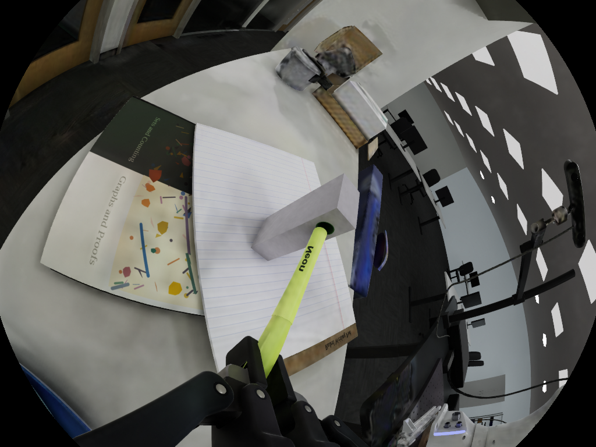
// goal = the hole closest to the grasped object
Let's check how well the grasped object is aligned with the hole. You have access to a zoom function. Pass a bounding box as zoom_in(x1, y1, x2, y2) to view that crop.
zoom_in(270, 190, 370, 290)
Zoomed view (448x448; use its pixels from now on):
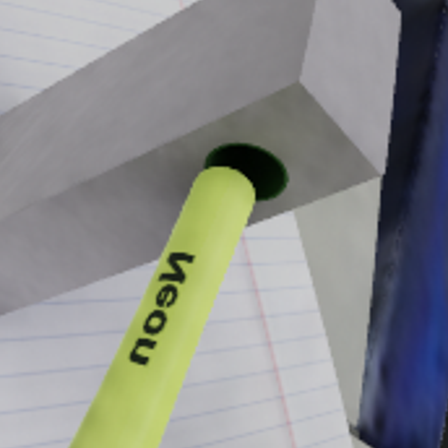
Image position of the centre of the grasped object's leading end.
(228, 183)
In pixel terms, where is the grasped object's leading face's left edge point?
(200, 173)
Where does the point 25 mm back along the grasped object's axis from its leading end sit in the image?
(180, 292)
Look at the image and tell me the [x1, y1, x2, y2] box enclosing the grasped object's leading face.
[200, 161, 257, 205]
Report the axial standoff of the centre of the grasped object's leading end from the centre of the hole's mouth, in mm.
2.1
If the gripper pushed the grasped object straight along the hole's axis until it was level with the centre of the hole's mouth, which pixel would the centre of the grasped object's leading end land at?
(230, 175)
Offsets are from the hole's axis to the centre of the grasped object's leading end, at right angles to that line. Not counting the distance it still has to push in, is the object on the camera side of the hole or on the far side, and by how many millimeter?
On the far side, 1.5 mm.
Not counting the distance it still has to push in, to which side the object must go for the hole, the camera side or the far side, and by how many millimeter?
To the camera side, 1.5 mm.
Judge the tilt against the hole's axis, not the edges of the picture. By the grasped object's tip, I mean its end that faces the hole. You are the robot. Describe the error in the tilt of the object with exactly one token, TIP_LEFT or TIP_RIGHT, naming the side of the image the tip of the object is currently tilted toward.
TIP_RIGHT
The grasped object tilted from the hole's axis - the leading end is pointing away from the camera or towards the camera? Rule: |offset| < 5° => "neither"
neither
